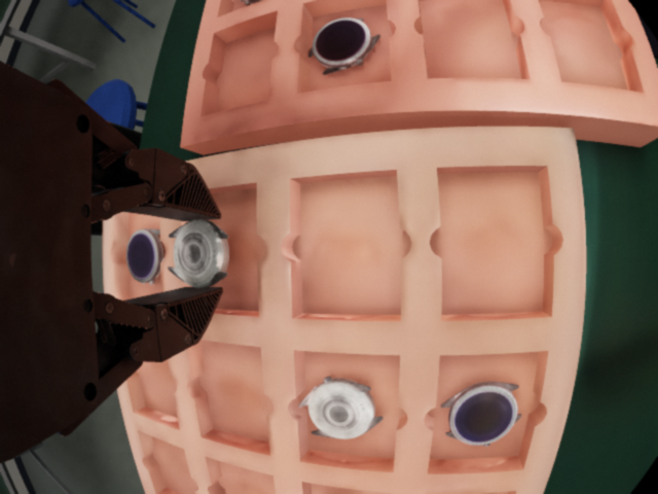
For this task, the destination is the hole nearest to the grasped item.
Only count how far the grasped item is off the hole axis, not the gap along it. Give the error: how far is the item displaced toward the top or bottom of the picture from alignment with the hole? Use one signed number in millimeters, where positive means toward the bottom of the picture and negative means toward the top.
+1.4 mm
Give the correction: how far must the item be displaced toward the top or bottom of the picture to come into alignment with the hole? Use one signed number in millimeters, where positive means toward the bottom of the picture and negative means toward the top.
-1.4 mm
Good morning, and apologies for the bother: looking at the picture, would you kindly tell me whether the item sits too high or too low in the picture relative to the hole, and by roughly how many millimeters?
Too low, by 1.4 mm
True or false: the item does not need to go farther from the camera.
True
